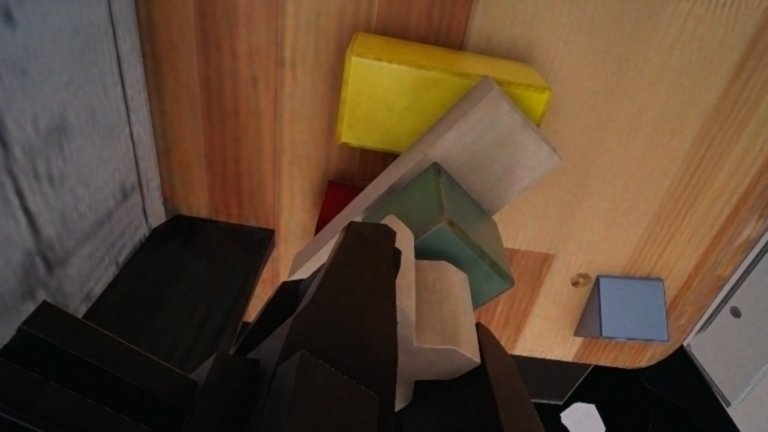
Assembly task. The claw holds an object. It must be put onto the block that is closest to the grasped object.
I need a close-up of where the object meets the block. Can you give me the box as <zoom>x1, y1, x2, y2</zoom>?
<zoom>170, 0, 570, 400</zoom>
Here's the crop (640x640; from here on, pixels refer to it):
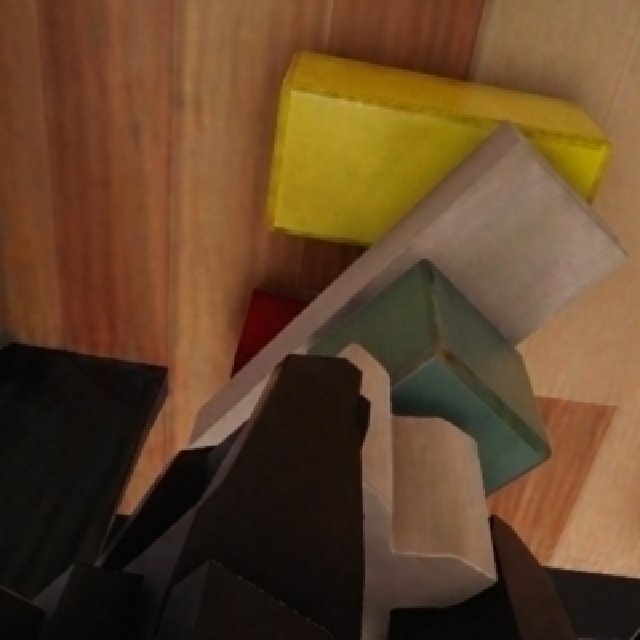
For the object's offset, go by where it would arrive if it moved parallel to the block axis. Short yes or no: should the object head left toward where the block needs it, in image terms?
No
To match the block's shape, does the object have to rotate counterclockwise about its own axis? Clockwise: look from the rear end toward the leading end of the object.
No
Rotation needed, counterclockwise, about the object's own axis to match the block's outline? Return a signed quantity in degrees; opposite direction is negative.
-2
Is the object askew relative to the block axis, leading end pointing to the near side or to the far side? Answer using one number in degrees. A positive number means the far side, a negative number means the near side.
-1
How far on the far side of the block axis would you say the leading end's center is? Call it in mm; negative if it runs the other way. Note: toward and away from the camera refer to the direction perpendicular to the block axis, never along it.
-9.4
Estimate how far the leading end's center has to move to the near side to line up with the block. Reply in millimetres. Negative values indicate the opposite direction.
-9.4
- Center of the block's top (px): [423, 456]
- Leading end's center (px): [355, 439]
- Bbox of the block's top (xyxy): [290, 344, 557, 547]
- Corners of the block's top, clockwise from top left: [290, 452], [438, 344], [557, 459], [411, 547]
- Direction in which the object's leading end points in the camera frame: [0.05, -0.56, 0.83]
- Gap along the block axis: 6.6 mm
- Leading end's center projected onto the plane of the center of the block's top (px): [355, 410]
